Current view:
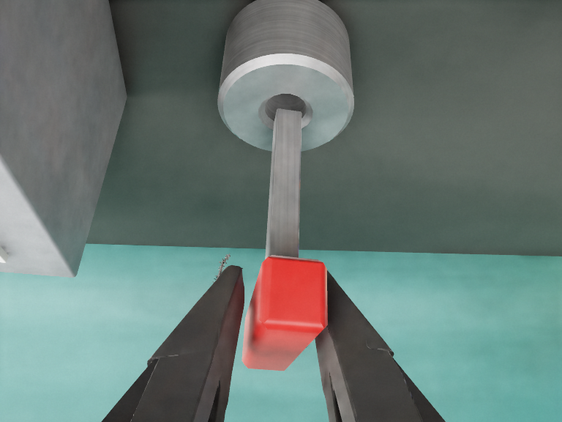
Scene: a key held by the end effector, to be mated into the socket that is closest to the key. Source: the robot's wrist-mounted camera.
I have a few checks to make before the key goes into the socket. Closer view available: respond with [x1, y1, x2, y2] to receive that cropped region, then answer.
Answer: [210, 50, 360, 200]
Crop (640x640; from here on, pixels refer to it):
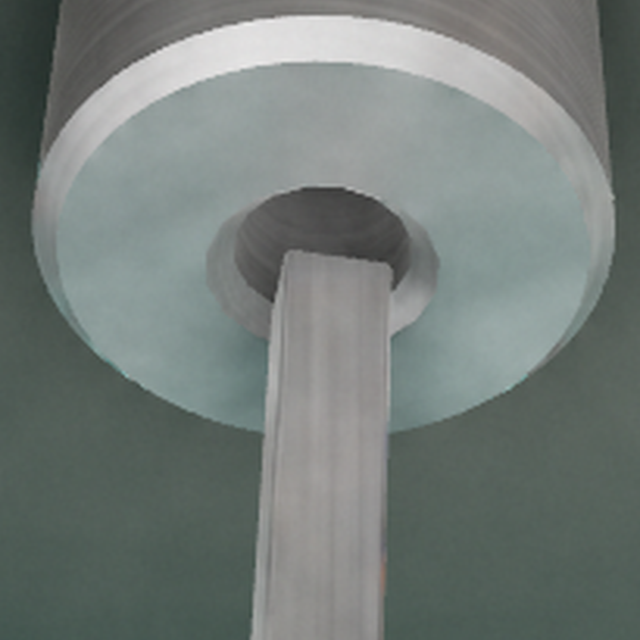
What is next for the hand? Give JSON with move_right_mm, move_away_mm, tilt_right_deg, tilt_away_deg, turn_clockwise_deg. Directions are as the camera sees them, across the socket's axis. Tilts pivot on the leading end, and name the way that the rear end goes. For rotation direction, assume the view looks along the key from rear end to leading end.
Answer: {"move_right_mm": -0.7, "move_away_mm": -0.3, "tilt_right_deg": 1, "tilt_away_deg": -1, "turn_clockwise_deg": 0}
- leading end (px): [330, 287]
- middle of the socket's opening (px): [322, 272]
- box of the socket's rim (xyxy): [213, 192, 431, 344]
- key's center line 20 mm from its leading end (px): [321, 504]
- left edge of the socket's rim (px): [213, 269]
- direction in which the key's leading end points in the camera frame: [0.04, -0.87, 0.50]
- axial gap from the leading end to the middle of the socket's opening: 1.2 mm
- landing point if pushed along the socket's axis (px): [331, 275]
